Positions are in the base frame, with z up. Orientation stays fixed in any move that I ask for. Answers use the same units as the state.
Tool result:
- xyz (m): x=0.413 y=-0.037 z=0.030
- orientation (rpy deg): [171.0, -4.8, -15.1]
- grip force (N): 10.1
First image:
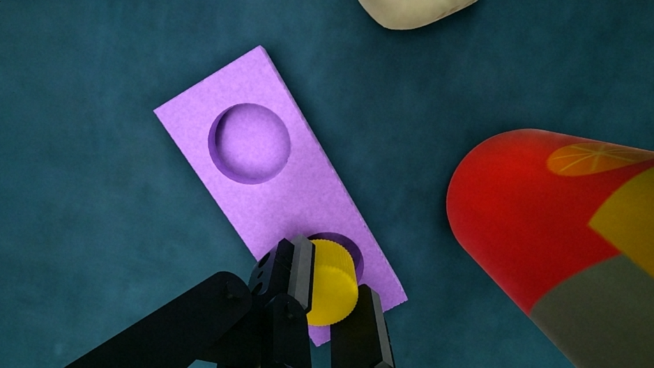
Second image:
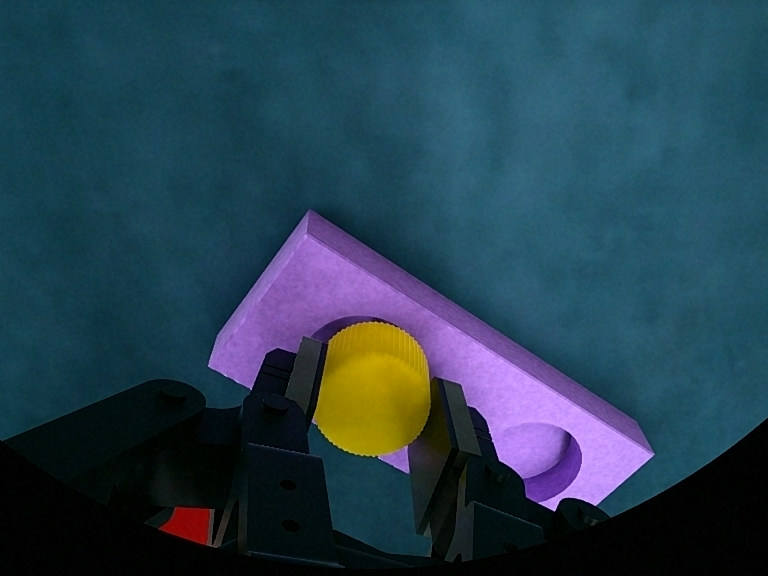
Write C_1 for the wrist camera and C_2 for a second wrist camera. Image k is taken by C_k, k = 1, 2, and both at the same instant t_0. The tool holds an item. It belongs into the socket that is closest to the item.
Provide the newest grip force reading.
10.1 N
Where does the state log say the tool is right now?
x=0.413 y=-0.037 z=0.030
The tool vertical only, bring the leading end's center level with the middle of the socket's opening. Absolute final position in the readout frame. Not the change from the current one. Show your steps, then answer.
Now at x=0.413 y=-0.037 z=0.030
Move by x=0.000 y=0.000 z=-0.003
x: 0.413 + 0.000 = 0.413
y: -0.037 + 0.000 = -0.037
z: 0.030 - 0.003 = 0.027
Final answer: x=0.413 y=-0.037 z=0.027
